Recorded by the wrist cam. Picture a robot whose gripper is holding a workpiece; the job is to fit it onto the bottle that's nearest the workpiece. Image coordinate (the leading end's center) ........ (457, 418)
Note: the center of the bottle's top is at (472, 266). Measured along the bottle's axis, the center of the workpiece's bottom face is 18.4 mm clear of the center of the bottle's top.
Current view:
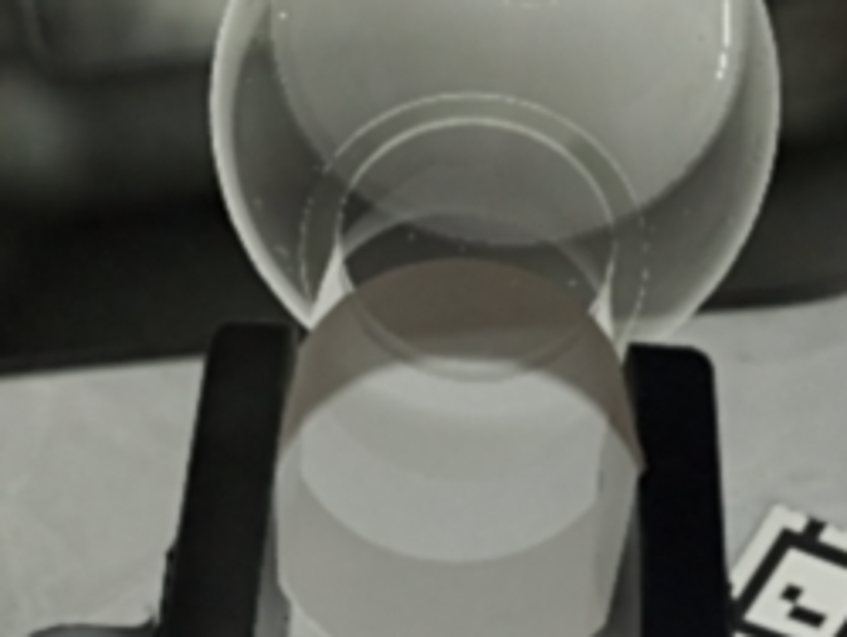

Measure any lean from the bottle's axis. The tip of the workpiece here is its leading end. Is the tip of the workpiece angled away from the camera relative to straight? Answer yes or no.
yes
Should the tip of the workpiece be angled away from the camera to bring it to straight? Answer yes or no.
no
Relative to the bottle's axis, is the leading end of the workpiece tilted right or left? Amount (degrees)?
left, 4 deg
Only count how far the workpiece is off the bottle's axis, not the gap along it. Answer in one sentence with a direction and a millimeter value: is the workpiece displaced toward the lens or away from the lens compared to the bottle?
It is displaced 6 mm away from the lens.
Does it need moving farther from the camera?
No.
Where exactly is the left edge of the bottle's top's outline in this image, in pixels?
(298, 243)
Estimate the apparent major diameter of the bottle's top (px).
349 px
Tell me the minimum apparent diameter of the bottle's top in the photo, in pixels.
314 px
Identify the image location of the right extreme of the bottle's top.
(645, 291)
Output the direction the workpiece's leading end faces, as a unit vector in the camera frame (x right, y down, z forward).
[0.00, -0.53, 0.85]
